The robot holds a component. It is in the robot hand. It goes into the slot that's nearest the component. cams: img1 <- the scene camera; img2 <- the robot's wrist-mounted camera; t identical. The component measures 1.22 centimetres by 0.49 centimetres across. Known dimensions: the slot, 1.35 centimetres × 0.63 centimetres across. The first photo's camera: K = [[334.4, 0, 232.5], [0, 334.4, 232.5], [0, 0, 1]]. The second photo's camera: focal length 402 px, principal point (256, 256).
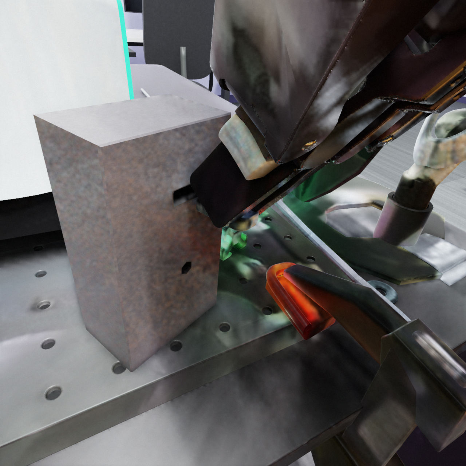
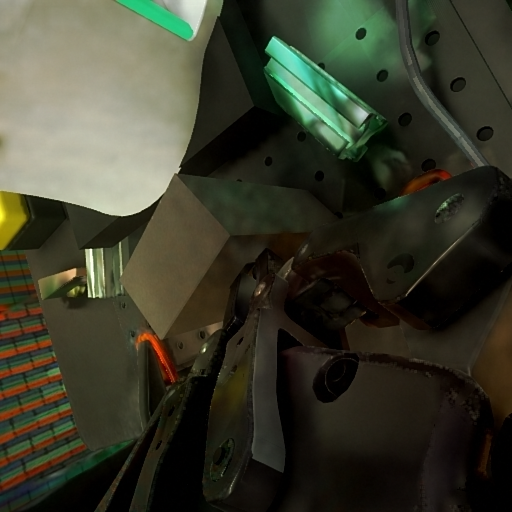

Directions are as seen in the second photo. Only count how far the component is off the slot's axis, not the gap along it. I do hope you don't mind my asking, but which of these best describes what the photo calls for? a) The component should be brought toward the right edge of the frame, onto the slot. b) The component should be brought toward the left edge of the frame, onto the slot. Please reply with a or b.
b
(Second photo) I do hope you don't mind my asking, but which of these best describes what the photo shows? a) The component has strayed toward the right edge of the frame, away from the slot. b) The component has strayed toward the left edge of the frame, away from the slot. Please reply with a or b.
a
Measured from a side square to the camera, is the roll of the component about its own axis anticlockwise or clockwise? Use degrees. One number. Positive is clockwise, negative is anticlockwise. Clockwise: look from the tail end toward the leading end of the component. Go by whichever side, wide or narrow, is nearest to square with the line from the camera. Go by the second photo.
-27
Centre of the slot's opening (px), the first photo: (187, 193)
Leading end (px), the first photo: (202, 198)
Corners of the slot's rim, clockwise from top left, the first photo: (173, 191), (200, 180), (199, 195), (173, 207)
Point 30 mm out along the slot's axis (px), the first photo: (253, 225)
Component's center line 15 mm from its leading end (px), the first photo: (232, 212)
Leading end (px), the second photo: (259, 262)
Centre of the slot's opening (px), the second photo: (242, 275)
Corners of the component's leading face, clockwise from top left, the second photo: (263, 253), (270, 253), (256, 271), (249, 272)
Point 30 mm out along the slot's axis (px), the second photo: (289, 330)
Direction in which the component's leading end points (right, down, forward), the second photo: [-0.61, -0.69, 0.40]
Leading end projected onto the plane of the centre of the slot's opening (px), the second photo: (258, 260)
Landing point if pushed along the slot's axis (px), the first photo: (201, 197)
